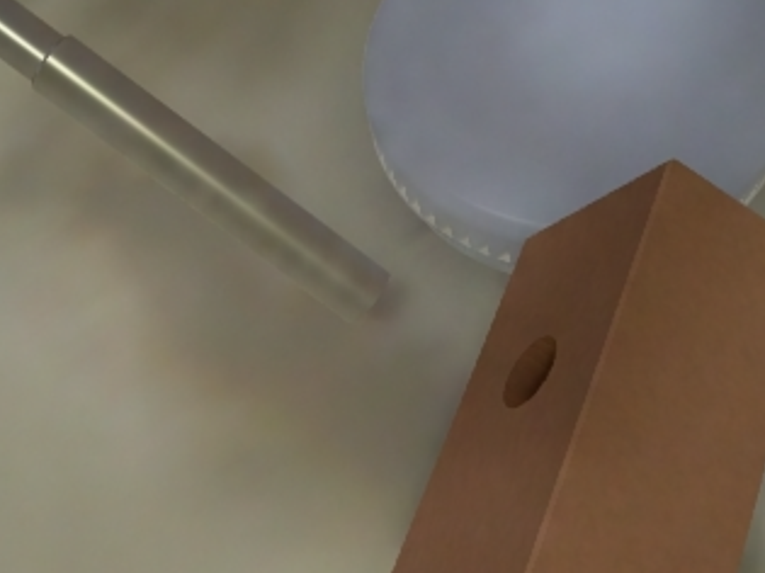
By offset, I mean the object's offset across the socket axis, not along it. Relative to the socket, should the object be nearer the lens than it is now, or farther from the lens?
Farther
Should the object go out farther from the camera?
Yes
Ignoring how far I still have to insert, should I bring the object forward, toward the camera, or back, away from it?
I should bring it back.
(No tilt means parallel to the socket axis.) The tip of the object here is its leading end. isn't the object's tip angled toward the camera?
yes
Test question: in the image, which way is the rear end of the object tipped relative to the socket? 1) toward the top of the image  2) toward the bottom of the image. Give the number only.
1
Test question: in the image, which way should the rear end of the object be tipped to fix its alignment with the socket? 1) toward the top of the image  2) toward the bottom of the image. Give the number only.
2
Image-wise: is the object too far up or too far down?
Too far down
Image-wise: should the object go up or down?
Up
